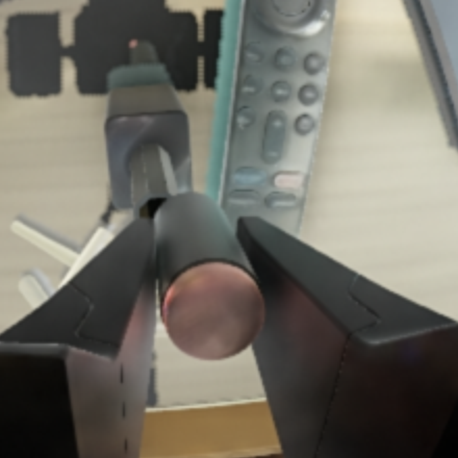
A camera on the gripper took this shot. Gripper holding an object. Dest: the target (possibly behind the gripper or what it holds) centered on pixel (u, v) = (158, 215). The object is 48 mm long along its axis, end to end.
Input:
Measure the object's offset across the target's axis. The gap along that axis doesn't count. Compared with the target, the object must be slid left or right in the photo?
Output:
Left

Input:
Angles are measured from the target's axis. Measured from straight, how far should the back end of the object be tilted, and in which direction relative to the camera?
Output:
9.6°, away from the camera

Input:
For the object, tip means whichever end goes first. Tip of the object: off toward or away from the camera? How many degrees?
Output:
Away, 9.6°
